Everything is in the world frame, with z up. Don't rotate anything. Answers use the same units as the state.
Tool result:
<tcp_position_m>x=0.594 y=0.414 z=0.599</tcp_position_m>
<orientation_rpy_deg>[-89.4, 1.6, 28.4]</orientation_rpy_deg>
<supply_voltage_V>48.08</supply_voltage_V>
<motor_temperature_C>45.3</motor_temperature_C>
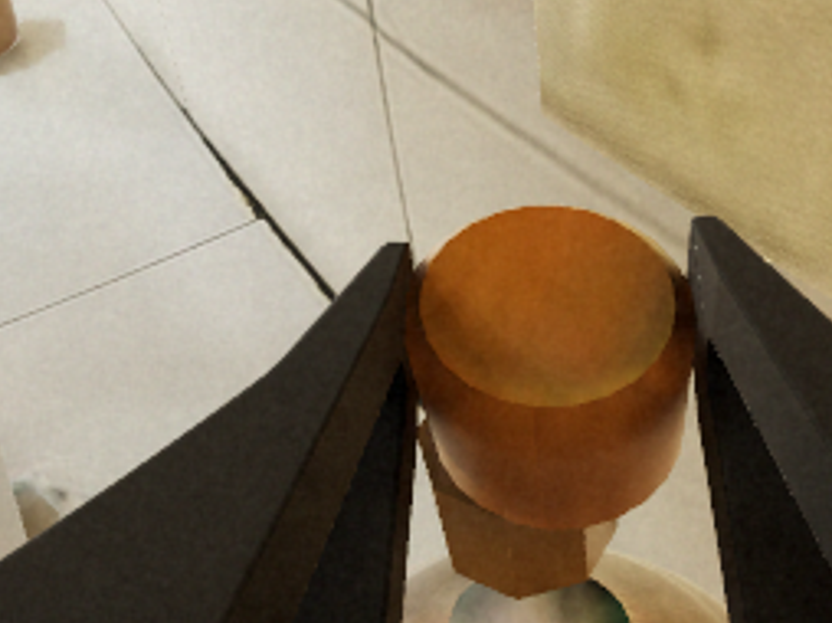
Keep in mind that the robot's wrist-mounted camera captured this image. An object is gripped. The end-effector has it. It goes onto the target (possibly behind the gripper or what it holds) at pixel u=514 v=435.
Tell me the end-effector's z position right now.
0.599
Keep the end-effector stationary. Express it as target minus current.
x=0.000 y=0.000 z=0.000
